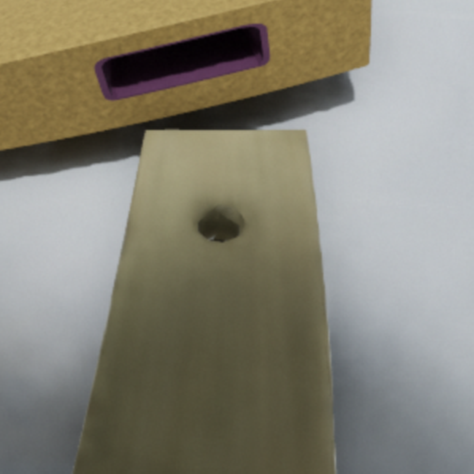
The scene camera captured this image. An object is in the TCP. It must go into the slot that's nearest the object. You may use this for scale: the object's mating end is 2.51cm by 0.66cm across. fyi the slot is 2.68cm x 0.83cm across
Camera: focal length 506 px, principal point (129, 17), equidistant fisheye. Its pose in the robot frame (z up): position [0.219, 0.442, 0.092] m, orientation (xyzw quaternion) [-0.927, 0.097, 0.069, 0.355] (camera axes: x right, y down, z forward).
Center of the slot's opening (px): (184, 62)
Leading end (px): (226, 142)
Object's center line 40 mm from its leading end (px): (219, 378)
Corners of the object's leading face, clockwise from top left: (146, 123), (307, 125), (302, 158), (147, 155)
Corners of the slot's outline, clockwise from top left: (99, 61), (259, 23), (263, 63), (112, 99)
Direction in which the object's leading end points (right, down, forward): [0.16, -0.39, 0.91]
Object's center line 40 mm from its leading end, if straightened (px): (296, 389)
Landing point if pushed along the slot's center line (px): (211, 92)

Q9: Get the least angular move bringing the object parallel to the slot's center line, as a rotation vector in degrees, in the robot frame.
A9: [10, 3, 10]

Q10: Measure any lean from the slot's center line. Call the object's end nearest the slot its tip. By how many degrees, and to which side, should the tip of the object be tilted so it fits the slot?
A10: 10° to the left

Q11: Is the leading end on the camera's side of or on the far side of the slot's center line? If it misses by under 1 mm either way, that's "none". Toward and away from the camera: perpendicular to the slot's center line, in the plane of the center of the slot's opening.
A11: Far side

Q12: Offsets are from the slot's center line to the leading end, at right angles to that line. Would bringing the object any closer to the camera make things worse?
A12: No

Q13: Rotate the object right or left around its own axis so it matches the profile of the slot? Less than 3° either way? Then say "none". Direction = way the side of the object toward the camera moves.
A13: Left

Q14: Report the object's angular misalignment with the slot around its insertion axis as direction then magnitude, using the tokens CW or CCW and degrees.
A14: CW 9

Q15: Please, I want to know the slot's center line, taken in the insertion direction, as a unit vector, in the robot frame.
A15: [0.00, 0.95, -0.31]

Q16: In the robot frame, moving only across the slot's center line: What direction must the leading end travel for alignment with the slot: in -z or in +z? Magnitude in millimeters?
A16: +z, 7 mm

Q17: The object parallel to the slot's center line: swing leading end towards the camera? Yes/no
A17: Yes
